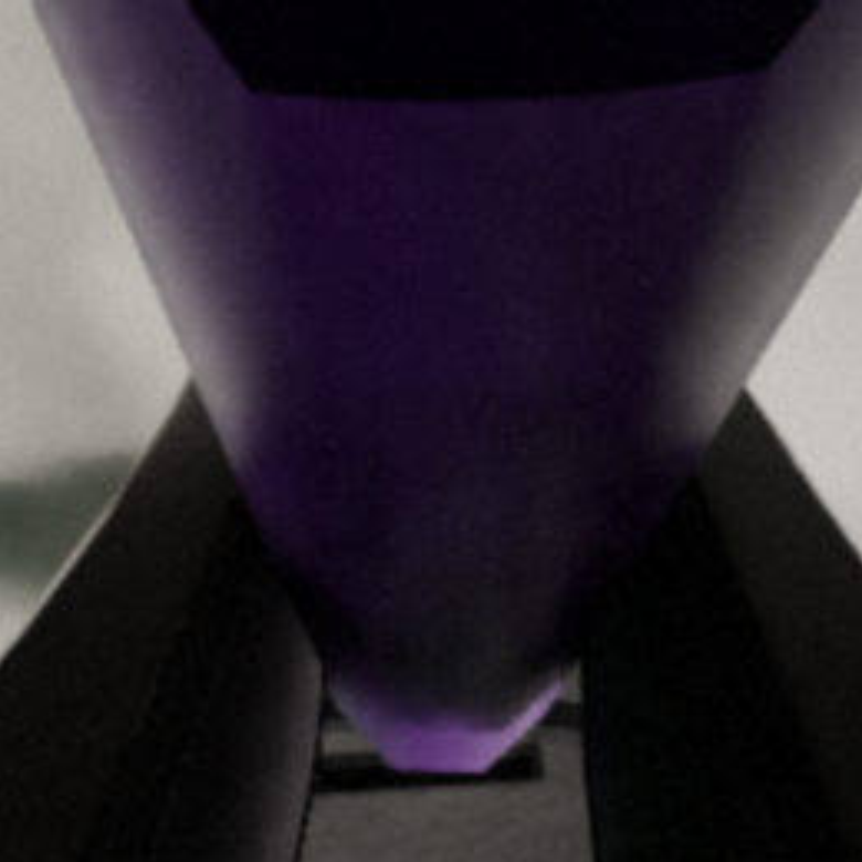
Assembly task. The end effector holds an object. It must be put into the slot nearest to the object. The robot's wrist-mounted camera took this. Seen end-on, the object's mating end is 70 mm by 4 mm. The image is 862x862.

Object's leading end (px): [432, 775]
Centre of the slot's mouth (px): [343, 772]
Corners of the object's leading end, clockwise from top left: [244, 756], [627, 772], [627, 794], [243, 778]
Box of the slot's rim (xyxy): [147, 739, 545, 805]
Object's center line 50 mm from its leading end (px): [434, 736]
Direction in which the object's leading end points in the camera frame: [0.09, 0.20, 0.98]
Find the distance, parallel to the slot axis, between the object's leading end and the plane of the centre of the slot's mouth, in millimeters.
Hard to tell when looking along the axis: about 0 to 17 mm. A look from the side would settle it.
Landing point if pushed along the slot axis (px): [432, 778]
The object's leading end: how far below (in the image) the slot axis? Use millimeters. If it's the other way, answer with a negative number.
1.3
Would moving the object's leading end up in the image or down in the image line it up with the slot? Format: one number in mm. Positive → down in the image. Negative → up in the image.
-1.3
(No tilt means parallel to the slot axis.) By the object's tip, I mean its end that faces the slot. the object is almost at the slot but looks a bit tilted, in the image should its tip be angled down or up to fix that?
its tip should be angled down.
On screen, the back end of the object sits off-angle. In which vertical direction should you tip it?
Up
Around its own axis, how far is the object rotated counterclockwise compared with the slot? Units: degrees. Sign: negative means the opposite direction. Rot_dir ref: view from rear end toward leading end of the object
-6
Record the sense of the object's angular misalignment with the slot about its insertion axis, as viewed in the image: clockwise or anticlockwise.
clockwise
